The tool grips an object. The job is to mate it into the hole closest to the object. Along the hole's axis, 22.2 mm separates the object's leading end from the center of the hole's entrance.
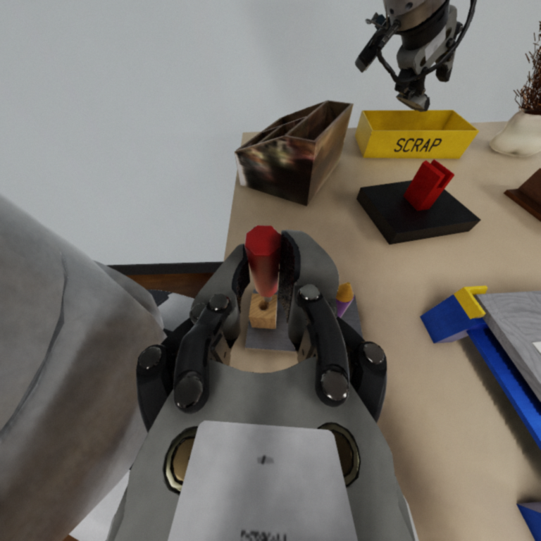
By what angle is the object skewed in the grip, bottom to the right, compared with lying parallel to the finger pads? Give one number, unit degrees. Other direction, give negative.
1
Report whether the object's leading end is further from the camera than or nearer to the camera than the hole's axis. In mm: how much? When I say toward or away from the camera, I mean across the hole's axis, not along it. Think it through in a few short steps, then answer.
Bottom at [267, 298], hole at [263, 305]
Gap along the axis ≈ 22.2 mm
Pushed straight in, it lands at [268, 307]
Its miss has a component of 2.6 px nearer to the camera
Scale that way ≈ 0.8 px/mm
Offset = 2.6 / 0.8 = 3.2 mm
=> Nearer, 3.2 mm
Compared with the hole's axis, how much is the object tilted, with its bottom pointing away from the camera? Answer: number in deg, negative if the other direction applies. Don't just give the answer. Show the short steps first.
If it were straight, the object would be seen about 27° from end-on
It's seen about 14° from end-on
Its top leans 27 - 14 = 13° nearer to the camera, so its bottom points further from the camera
=> 13
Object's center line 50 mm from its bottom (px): [266, 283]
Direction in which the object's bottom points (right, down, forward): [0.01, 0.37, 0.93]
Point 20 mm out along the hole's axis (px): [262, 297]
